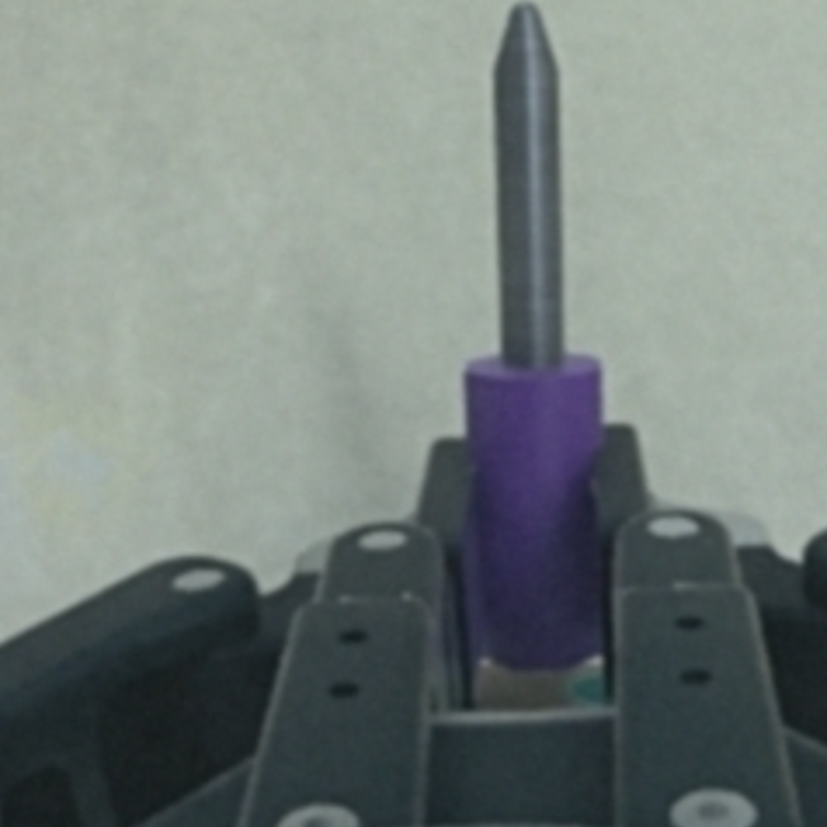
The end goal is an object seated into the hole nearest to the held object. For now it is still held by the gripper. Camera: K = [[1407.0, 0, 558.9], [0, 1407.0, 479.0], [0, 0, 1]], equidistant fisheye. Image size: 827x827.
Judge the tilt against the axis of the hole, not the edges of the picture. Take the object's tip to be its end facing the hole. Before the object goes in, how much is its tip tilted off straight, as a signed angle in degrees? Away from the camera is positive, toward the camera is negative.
+9°

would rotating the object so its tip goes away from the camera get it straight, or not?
no

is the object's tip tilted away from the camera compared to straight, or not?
yes

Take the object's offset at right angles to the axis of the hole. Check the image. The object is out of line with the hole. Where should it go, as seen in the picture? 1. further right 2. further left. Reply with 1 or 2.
1

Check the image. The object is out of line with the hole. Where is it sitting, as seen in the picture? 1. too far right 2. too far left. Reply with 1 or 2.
2

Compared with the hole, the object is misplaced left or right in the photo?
Left
